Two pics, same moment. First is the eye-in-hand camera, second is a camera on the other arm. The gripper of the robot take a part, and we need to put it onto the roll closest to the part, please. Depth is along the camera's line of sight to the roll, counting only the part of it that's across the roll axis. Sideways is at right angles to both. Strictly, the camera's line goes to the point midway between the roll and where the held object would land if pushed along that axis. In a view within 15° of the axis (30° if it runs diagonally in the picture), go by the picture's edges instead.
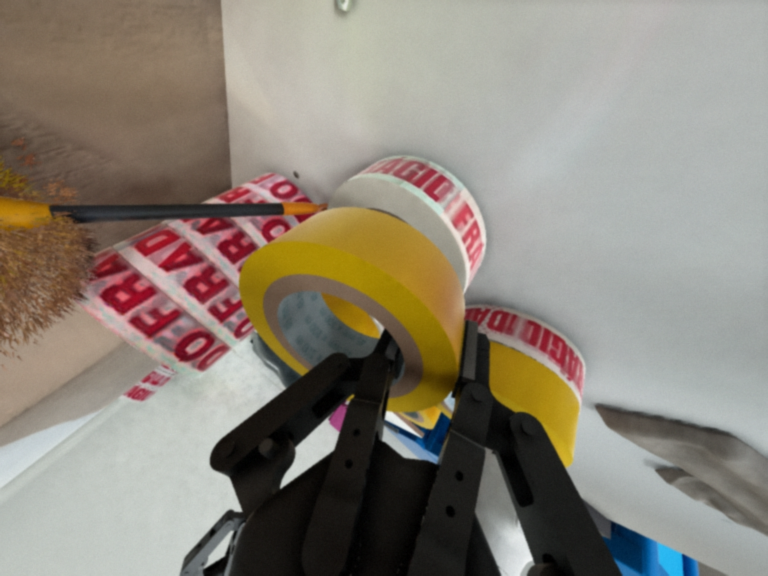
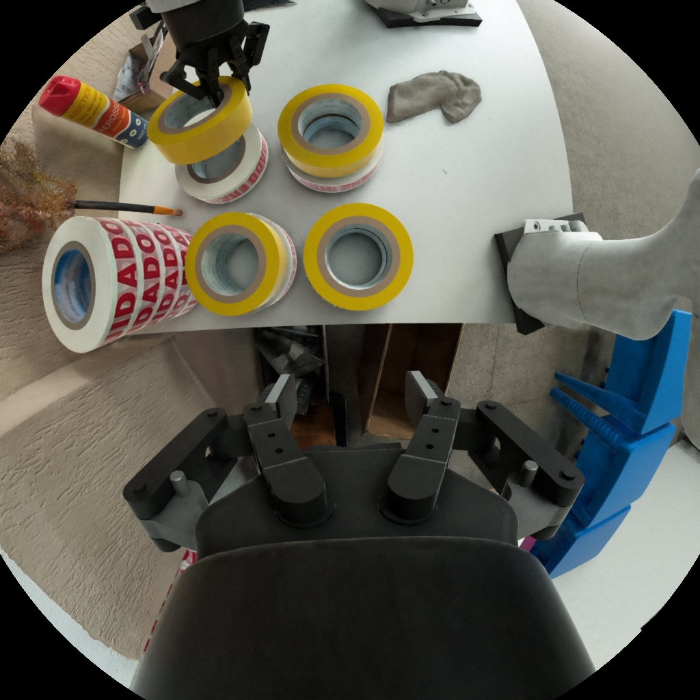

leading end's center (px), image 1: (367, 300)
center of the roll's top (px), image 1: (387, 259)
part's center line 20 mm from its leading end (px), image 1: (355, 319)
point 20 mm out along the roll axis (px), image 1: (373, 273)
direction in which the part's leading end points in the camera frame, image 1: [0.35, -0.59, 0.73]
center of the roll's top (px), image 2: (214, 153)
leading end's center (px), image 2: (204, 127)
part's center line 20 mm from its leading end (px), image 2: (199, 117)
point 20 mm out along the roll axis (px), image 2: (209, 148)
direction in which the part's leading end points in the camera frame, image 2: [-0.06, 0.02, 1.00]
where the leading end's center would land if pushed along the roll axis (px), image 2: (219, 141)
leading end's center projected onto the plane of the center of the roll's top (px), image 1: (404, 258)
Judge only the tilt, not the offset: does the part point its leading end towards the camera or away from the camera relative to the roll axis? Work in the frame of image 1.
away
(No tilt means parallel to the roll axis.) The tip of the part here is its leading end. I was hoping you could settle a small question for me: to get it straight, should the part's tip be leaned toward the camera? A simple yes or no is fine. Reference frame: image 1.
Yes
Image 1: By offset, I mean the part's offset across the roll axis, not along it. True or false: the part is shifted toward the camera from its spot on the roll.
True
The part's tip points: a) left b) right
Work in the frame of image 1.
a
